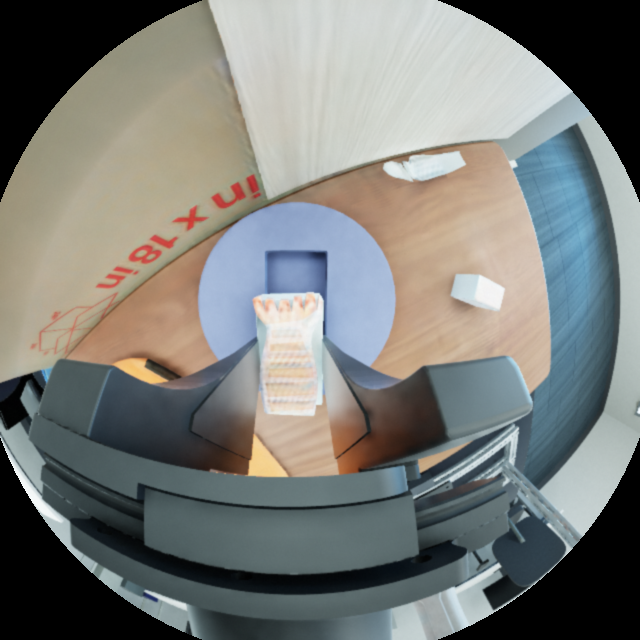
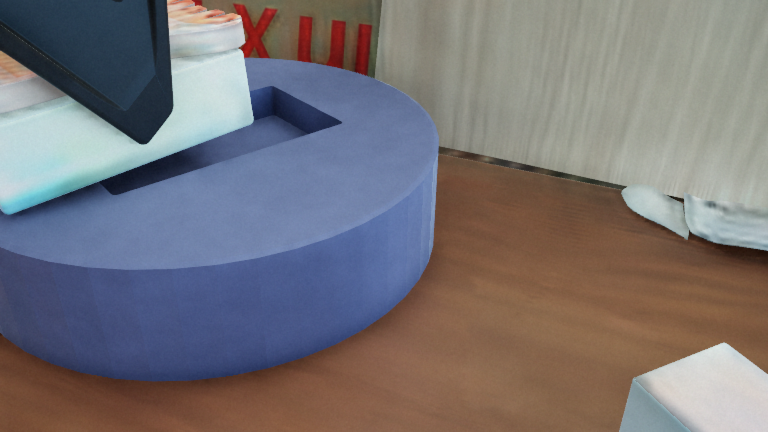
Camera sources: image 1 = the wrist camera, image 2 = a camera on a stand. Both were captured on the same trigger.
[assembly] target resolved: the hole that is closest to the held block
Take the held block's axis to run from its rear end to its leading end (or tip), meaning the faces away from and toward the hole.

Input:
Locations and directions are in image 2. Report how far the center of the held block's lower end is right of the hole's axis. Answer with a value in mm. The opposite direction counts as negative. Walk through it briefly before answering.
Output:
Leading end at (114, 142), hole at (205, 131)
Gap along the axis ≈ 3.0 mm
Pushed straight in, it lands at (116, 152)
Its miss has a component of 91.3 px left
Scale that way ≈ 3.7 px/mm
Offset = 91.3 / 3.7 = 24.7 mm
So: -24.7
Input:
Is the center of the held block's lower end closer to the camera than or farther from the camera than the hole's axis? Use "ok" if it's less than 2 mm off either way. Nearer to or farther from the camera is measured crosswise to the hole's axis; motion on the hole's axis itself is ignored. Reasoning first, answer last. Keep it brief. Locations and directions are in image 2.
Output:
Leading end at (114, 142), hole at (205, 131)
Gap along the axis ≈ 3.0 mm
Pushed straight in, it lands at (116, 152)
Its miss has a component of 9.5 px closer to the camera
Scale that way ≈ 1.47 px/mm
Offset = 9.5 / 1.47 = 6.5 mm
So: closer
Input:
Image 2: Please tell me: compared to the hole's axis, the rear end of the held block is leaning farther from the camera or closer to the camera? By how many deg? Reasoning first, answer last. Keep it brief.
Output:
Leading end at (114, 142)
10 mm back along its center line: (104, 108)
If it were straight, that would be at (107, 108)
The difference has a component of 0.4 px closer to the camera
At about 1.4 px/mm, that's 0.4 / 1.4 = 0.3 mm
Its rear end leans asin(0.3 / 10) = 2° that way, so its leading end points farther from the camera
So: closer, 2°
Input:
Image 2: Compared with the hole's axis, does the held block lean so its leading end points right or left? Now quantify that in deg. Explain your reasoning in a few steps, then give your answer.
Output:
Leading end at (114, 142)
10 mm back along its center line: (104, 108)
If it were straight, that would be at (107, 108)
The difference has a component of 2.6 px left
At about 4.04 px/mm, that's 2.6 / 4.04 = 0.6 mm
Its rear end leans asin(0.6 / 10) = 3° that way, so its leading end points right
So: right, 3°
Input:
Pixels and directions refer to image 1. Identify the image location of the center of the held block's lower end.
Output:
(291, 344)
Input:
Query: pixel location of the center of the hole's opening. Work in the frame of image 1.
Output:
(295, 305)
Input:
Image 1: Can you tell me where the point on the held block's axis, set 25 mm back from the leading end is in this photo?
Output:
(290, 360)
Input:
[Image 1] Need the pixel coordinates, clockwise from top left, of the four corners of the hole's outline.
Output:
(265, 250), (327, 250), (325, 356), (267, 357)
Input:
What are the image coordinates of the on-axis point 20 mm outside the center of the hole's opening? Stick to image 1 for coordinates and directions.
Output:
(295, 309)
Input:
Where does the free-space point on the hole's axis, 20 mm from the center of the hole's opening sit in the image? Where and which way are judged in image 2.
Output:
(196, 65)
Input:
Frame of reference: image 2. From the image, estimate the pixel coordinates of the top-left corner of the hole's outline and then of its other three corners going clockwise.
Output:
(57, 141), (272, 85), (344, 122), (113, 196)
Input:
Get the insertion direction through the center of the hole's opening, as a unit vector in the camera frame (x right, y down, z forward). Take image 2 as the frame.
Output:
[-0.01, 0.86, 0.52]
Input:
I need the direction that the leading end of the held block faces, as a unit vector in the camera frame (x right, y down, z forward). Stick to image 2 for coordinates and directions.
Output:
[0.04, 0.83, 0.56]
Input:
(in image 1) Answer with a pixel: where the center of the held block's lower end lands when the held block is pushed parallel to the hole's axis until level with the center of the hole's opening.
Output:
(292, 343)
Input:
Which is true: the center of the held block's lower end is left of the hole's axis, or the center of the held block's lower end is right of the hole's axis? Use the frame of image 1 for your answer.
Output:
left
